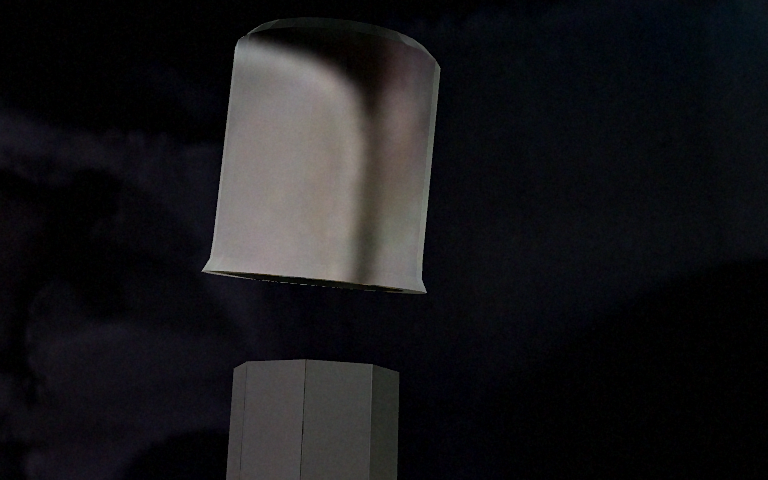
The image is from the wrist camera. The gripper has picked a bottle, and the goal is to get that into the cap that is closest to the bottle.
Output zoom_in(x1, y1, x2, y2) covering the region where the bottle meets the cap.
zoom_in(160, 150, 490, 480)
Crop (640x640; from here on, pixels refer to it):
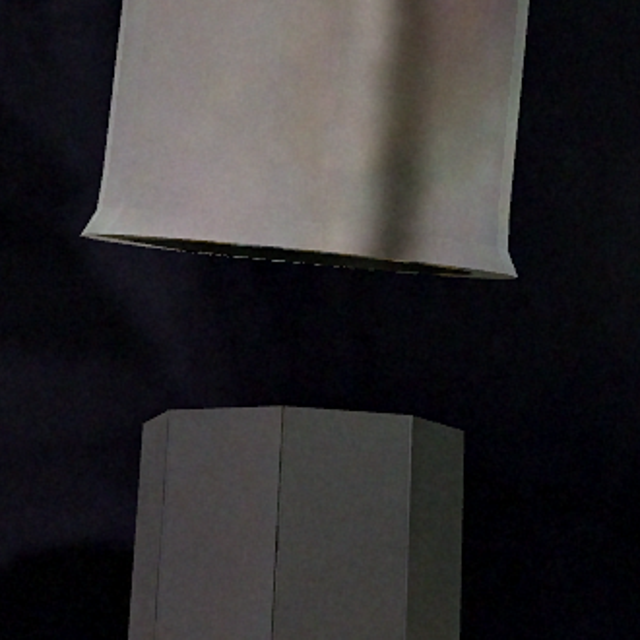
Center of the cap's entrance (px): (302, 257)
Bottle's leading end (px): (303, 425)
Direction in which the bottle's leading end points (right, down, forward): [0.02, -0.96, 0.27]
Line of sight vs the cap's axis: 88°
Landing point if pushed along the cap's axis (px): (319, 259)

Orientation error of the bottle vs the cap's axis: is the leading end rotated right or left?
Left

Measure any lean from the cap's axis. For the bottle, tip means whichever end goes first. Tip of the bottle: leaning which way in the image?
Left

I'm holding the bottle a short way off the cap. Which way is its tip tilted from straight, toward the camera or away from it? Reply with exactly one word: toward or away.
away

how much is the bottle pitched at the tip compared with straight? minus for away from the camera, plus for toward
-11°

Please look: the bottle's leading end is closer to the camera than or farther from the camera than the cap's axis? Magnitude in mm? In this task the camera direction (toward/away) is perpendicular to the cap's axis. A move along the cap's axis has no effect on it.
Can't tell exactly from this view: probably between 9.0 mm closer and 4.0 mm farther. I'd look again from closer, or from another side.
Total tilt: 11°
